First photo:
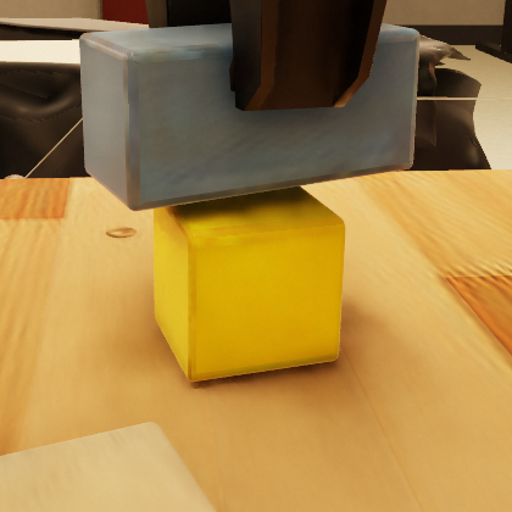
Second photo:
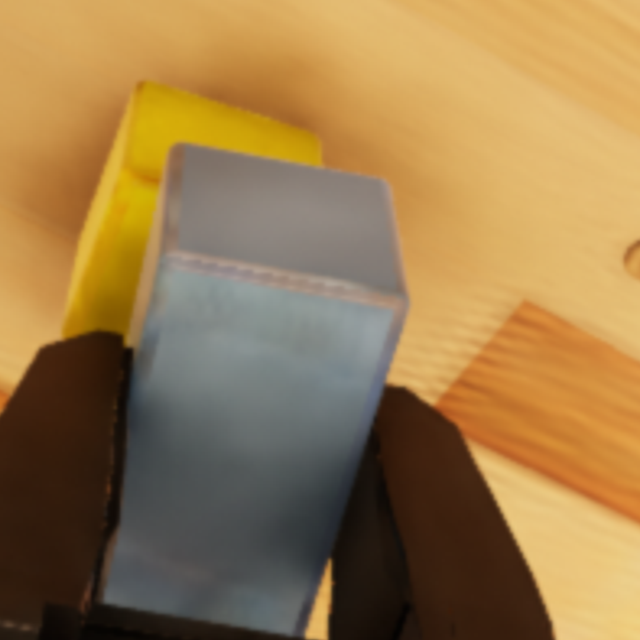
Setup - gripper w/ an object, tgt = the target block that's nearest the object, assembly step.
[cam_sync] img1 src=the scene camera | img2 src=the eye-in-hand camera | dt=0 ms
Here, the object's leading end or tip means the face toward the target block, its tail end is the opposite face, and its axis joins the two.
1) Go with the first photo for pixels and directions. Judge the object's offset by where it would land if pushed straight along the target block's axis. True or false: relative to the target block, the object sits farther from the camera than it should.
True
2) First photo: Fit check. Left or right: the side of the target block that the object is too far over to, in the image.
Right
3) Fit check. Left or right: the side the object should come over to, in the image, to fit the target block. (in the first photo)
Left
